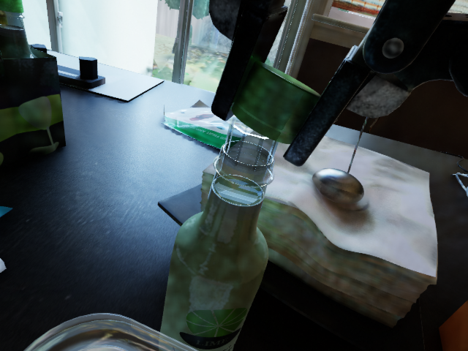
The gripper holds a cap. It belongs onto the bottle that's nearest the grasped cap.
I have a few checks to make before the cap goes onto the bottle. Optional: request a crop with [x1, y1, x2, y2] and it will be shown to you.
[180, 60, 300, 180]
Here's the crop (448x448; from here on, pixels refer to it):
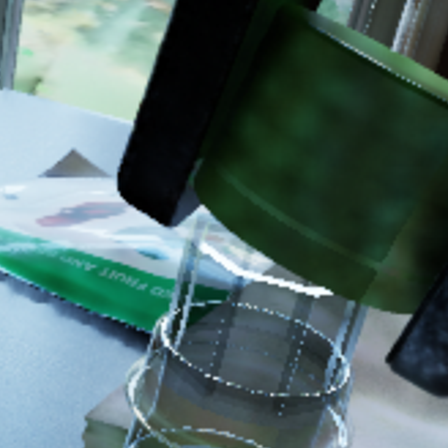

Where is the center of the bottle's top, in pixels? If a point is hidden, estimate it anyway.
(284, 250)

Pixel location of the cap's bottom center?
(311, 242)

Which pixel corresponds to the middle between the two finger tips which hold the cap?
(309, 256)

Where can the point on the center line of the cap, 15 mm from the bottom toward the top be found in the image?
(391, 96)

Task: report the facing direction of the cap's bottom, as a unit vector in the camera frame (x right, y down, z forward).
[-0.43, 0.79, 0.44]

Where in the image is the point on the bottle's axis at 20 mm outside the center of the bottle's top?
(340, 47)

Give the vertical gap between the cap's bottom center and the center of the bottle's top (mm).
2.9 mm

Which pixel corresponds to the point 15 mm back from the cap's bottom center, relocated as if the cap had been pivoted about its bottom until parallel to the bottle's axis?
(357, 85)

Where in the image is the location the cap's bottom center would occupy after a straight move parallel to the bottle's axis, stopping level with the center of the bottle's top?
(303, 269)

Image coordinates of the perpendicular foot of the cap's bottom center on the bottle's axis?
(291, 223)

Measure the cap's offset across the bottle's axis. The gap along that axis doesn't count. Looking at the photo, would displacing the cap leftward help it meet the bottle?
Yes

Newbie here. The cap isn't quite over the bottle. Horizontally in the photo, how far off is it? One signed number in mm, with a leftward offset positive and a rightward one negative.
-2.4 mm

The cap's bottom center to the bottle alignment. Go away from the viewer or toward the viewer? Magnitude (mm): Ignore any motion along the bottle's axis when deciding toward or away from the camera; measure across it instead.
Away, 3.9 mm

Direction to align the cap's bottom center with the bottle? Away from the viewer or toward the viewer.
Away

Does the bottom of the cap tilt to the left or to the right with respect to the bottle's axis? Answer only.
Left

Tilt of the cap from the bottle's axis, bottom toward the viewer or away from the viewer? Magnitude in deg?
Toward, 5°

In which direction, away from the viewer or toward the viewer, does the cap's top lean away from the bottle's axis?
Away
